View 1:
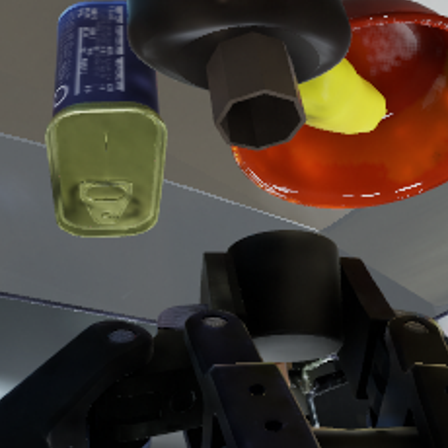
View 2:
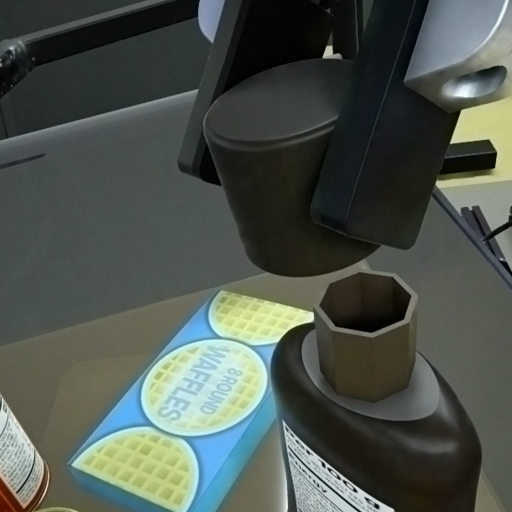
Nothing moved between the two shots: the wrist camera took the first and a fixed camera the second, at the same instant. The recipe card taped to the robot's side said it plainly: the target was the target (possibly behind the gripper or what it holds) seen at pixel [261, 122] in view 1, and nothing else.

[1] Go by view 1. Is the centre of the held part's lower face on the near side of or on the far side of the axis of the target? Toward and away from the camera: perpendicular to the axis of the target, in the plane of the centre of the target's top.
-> far side

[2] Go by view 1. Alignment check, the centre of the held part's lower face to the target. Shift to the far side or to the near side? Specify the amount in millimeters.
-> near side, 16 mm

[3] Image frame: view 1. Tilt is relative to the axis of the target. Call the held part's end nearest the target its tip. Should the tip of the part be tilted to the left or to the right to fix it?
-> The tip should be tilted to the left.

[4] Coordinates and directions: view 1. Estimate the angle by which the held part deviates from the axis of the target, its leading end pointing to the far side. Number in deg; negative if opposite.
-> -5

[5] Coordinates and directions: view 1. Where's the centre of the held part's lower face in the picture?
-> [281, 253]

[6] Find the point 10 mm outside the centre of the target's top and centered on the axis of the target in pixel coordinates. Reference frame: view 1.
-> [266, 150]

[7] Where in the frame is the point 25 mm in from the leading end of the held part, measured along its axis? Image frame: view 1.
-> [285, 344]

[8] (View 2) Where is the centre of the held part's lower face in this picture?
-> [319, 225]

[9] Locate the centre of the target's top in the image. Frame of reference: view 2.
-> [365, 300]

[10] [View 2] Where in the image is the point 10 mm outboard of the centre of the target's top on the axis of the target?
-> [363, 268]

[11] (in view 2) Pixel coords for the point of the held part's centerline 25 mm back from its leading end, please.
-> [286, 106]

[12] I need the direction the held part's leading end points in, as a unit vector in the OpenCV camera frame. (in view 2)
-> [0.25, 0.71, 0.66]

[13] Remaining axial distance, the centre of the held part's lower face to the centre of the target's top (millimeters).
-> 32 mm

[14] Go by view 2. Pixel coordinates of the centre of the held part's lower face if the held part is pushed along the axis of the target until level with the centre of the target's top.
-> [330, 343]

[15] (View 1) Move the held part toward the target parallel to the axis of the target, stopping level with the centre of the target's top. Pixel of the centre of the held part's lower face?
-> [264, 157]

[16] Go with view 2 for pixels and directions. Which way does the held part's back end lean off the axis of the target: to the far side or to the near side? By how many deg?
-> near side, 1°
